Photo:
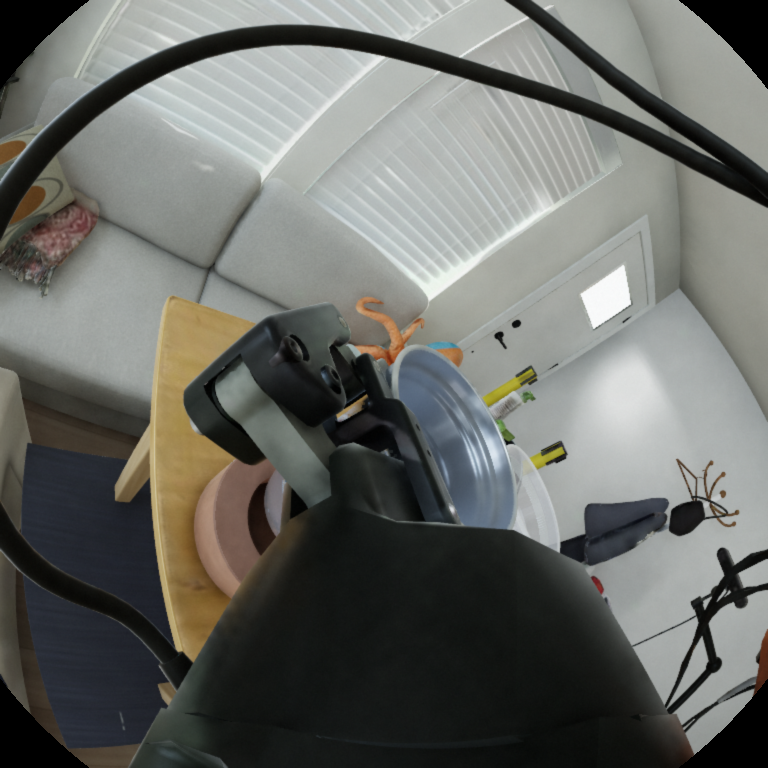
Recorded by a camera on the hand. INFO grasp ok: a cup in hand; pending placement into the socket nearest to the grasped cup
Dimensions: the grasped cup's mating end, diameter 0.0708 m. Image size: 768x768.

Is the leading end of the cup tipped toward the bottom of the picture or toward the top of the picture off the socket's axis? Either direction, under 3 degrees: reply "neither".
neither
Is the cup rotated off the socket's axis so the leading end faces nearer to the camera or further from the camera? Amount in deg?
1 degree further
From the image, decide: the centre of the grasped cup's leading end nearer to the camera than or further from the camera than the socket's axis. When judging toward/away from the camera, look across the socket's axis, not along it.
Further
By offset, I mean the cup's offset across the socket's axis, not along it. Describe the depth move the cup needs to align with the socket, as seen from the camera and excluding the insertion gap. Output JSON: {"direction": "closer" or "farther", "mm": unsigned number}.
{"direction": "closer", "mm": 9.4}
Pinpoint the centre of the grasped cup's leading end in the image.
[307, 509]
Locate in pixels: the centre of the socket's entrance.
[297, 524]
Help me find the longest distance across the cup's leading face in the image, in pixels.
98
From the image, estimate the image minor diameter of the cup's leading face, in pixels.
77
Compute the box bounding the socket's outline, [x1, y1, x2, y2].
[247, 473, 339, 578]
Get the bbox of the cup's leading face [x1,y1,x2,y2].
[263, 462, 345, 557]
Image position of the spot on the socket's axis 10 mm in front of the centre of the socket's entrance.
[305, 521]
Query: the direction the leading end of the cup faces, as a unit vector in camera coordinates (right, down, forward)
[-0.72, 0.48, 0.51]
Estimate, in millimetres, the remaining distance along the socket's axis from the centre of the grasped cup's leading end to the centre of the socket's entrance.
4.7 mm
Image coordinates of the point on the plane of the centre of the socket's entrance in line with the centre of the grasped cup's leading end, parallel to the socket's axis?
[303, 510]
